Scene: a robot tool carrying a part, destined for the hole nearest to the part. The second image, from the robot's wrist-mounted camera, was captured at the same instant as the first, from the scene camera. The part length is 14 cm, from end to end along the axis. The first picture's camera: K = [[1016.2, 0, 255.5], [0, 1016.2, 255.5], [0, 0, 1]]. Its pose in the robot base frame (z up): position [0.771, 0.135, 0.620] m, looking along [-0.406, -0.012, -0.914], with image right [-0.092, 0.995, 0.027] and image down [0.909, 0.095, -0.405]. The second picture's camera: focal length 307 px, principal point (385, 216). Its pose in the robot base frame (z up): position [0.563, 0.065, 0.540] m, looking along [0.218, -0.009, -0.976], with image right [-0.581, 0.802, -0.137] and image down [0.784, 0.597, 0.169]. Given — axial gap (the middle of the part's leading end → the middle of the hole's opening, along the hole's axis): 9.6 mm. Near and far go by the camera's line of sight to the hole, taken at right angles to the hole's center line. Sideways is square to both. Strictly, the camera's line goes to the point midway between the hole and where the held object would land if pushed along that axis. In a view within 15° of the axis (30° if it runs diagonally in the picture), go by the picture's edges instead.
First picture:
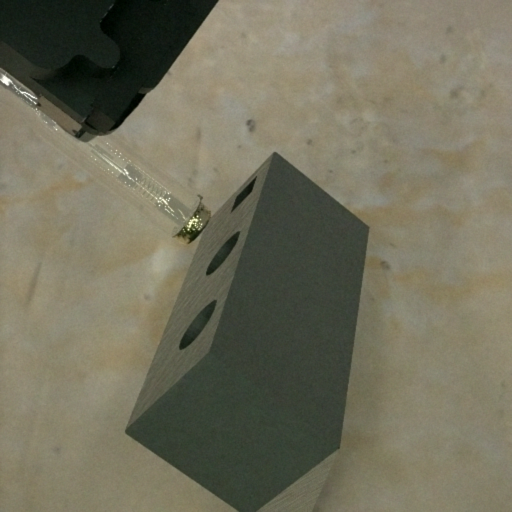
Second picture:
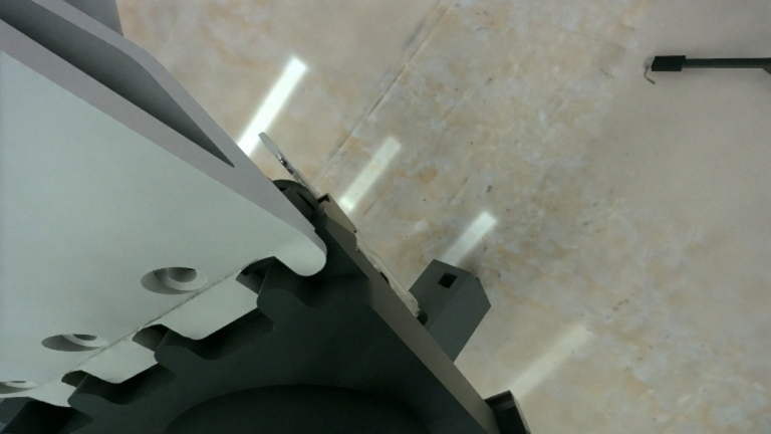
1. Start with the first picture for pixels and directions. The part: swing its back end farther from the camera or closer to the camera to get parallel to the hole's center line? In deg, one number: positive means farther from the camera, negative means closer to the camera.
1
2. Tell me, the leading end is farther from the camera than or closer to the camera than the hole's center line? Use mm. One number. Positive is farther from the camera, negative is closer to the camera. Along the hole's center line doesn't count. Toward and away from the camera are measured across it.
-0.8
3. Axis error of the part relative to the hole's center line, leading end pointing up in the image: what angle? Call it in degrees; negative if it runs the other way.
0
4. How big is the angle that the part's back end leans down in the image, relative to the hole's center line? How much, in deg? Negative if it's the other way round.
0
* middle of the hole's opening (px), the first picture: (223, 253)
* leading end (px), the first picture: (201, 230)
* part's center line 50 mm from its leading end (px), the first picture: (60, 122)
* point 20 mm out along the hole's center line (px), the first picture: (169, 212)
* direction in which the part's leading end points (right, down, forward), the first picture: [0.77, 0.59, 0.25]
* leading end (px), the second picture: (412, 312)
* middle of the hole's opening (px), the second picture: (417, 319)
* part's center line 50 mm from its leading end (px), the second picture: (372, 265)
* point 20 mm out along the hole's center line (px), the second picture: (403, 302)
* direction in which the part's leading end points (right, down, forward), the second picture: [0.50, 0.70, 0.51]
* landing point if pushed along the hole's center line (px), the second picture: (418, 320)
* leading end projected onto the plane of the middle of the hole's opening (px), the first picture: (226, 249)
